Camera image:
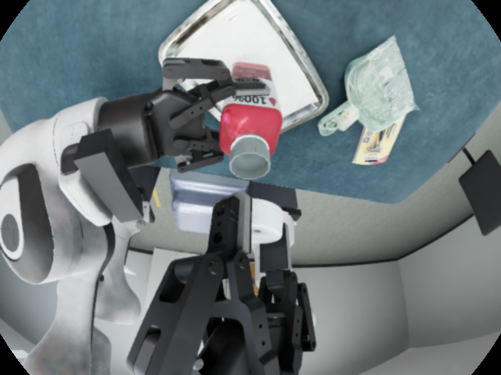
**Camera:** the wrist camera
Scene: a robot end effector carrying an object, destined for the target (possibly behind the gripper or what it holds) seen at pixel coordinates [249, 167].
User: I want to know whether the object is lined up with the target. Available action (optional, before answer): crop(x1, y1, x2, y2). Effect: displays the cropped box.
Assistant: crop(200, 100, 360, 260)
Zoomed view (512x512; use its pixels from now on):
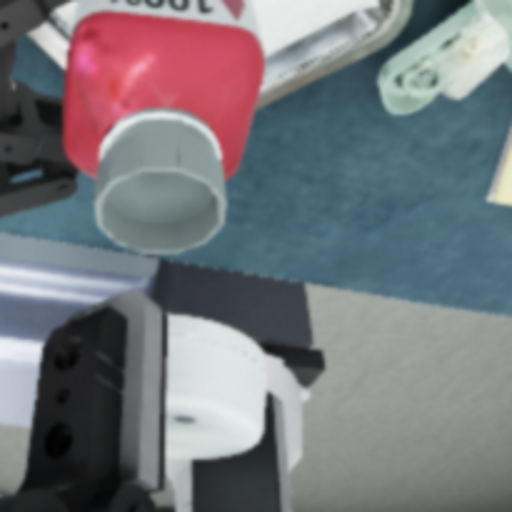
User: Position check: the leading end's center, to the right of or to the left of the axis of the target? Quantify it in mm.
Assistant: Right, 3 mm
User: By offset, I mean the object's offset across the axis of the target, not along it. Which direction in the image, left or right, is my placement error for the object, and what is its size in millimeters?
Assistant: Right, 3 mm
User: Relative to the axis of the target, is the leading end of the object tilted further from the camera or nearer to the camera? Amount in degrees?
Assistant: Nearer, 4°
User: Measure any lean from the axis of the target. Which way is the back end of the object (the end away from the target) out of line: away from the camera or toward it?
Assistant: Away from the camera
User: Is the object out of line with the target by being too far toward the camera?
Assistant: Yes
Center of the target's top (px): (160, 214)
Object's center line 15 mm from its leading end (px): (166, 421)
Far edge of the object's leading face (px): (173, 391)
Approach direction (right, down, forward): [0.00, -0.81, 0.58]
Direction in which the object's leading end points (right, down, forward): [0.11, -0.85, 0.52]
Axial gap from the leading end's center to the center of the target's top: 44 mm
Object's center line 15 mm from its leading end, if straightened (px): (174, 420)
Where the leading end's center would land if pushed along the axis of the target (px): (173, 208)
